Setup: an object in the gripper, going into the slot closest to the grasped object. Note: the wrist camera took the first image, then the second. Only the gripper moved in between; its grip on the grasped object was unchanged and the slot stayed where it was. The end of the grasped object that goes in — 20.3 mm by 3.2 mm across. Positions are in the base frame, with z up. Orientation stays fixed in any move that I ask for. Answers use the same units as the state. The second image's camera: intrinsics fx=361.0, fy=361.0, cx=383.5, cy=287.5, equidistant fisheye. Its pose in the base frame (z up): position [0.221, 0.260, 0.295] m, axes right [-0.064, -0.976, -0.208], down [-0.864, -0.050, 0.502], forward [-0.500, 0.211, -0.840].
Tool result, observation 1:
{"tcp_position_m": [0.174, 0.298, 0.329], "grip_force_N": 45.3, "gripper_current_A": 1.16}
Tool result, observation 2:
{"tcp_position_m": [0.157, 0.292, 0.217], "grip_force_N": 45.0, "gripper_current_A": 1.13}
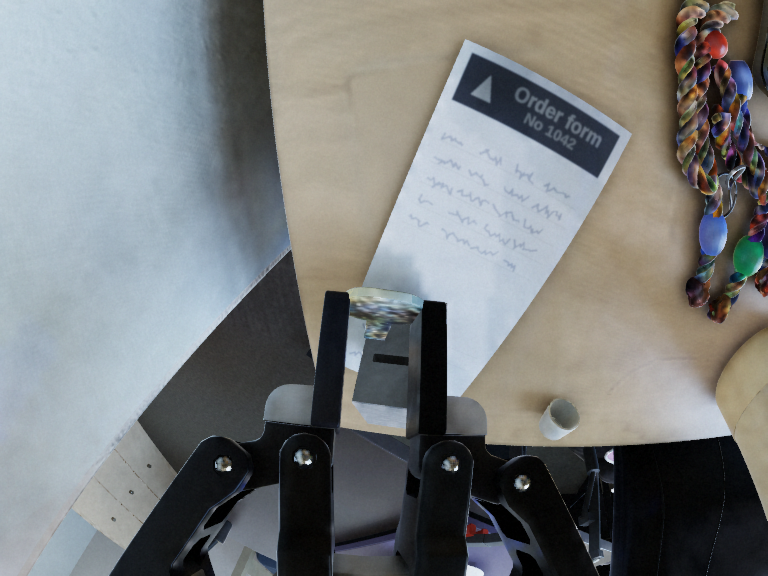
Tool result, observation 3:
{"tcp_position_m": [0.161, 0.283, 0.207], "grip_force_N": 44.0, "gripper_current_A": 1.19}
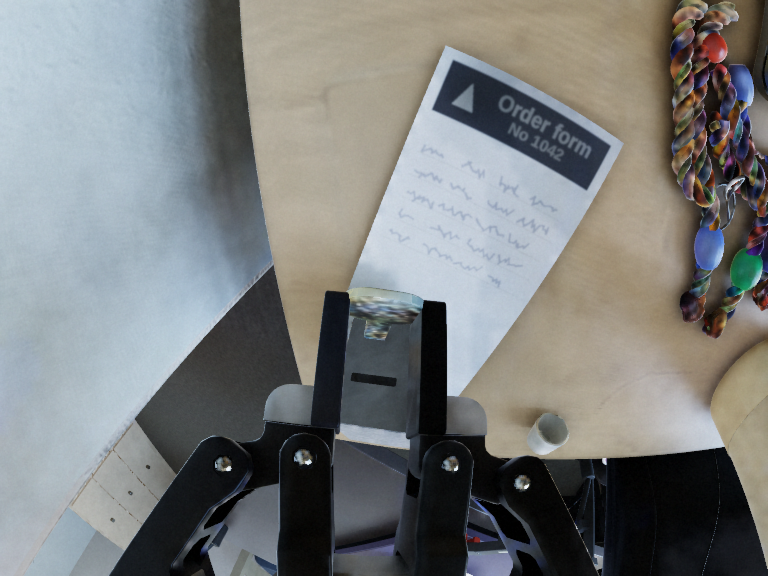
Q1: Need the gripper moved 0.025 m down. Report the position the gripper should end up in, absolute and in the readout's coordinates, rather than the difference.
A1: [0.161, 0.283, 0.182]
